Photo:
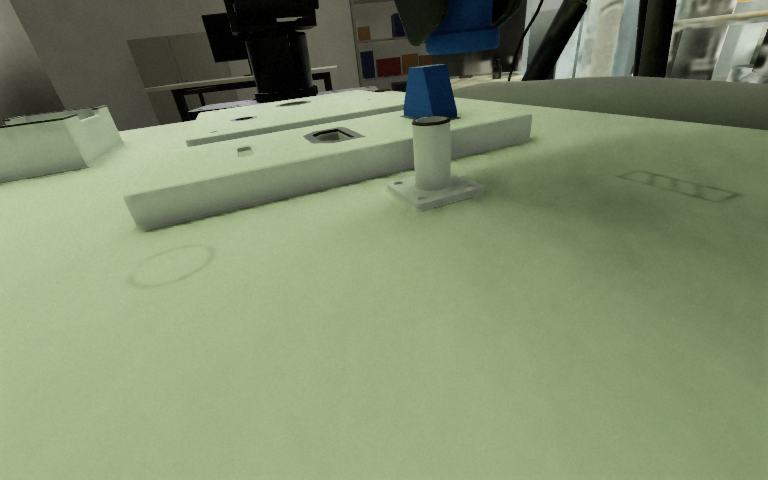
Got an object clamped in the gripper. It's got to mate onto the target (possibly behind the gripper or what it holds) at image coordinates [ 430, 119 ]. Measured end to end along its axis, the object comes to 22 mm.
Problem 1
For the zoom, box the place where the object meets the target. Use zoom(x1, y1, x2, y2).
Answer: zoom(360, 0, 530, 170)
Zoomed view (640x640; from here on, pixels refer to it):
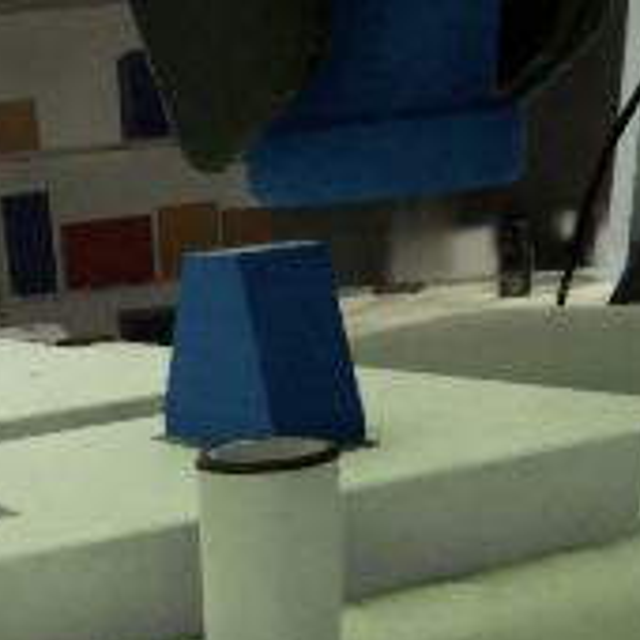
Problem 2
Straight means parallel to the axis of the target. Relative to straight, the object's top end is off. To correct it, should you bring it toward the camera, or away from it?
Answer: away
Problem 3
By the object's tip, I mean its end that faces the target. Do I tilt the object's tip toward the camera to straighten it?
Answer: Yes.
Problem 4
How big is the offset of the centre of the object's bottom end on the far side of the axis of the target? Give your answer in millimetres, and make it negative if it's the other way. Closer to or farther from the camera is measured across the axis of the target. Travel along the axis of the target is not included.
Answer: 3.2
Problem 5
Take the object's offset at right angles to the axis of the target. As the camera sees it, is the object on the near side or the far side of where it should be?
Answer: the far side
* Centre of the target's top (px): [267, 449]
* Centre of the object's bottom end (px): [382, 192]
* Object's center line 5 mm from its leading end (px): [384, 84]
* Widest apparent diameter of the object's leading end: 278 px
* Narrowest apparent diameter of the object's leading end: 13 px
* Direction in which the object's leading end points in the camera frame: [0.10, 0.86, 0.50]
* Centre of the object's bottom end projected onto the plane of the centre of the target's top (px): [380, 431]
